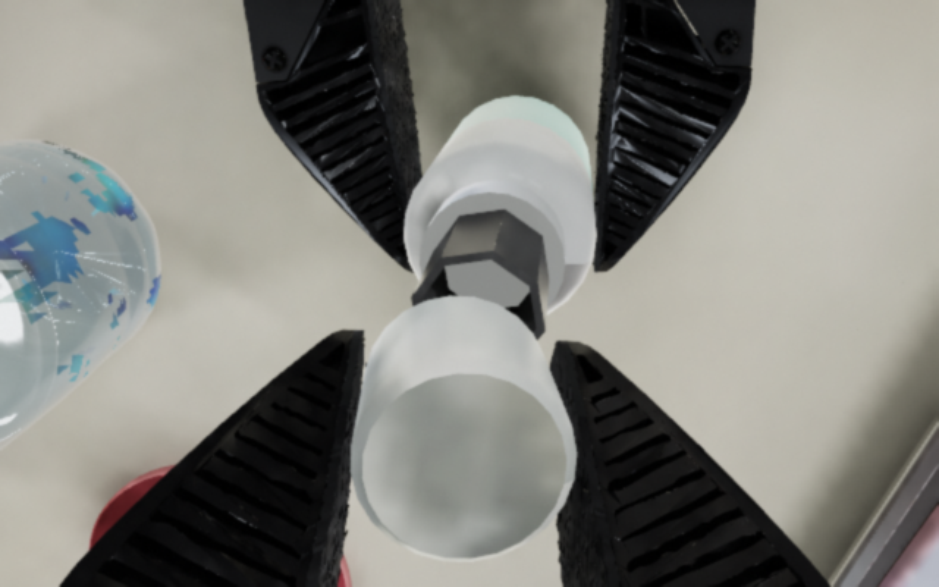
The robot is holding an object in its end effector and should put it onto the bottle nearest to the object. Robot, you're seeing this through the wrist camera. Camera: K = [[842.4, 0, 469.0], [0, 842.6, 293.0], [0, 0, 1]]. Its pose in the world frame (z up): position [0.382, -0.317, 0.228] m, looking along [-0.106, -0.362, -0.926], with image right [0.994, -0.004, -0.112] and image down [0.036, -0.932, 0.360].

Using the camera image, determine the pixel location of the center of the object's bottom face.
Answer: (456, 383)

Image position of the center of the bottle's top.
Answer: (477, 314)

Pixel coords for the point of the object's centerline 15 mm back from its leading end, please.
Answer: (460, 427)

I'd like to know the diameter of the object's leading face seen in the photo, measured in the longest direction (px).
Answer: 184 px

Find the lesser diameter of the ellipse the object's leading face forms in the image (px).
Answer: 170 px

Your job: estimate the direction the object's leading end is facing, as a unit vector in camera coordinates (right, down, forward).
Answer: [-0.05, -0.28, 0.96]

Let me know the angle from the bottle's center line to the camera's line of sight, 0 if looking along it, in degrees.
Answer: 23°

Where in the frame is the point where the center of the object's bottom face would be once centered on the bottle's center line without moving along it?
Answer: (468, 347)

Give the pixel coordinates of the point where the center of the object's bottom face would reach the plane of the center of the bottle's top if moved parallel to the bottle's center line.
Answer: (466, 348)

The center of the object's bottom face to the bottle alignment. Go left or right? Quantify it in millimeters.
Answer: right, 0.3 mm

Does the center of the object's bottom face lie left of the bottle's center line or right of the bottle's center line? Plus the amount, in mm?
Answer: left, 0.3 mm

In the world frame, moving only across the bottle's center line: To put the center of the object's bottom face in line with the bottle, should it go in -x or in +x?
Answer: +x

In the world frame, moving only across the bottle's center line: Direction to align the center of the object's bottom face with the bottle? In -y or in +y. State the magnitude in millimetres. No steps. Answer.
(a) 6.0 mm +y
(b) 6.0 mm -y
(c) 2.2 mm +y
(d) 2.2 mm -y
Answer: a

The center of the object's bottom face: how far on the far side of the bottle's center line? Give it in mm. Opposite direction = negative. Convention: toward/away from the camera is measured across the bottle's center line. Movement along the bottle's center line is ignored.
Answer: +6.3

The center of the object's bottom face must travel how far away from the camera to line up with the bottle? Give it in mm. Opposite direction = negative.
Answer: -6.3

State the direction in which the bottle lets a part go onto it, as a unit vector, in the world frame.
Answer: [0.00, 0.00, -1.00]

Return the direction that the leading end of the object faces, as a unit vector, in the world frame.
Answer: [-0.16, -0.09, -0.98]

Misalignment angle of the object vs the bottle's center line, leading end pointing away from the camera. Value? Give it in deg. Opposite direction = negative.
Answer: +7

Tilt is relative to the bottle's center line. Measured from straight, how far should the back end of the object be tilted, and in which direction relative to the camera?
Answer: 7°, away from the camera

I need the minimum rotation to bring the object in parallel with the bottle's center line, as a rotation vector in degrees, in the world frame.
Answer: [5, -9, 0]

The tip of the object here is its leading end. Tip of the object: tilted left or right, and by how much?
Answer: Left by 8°
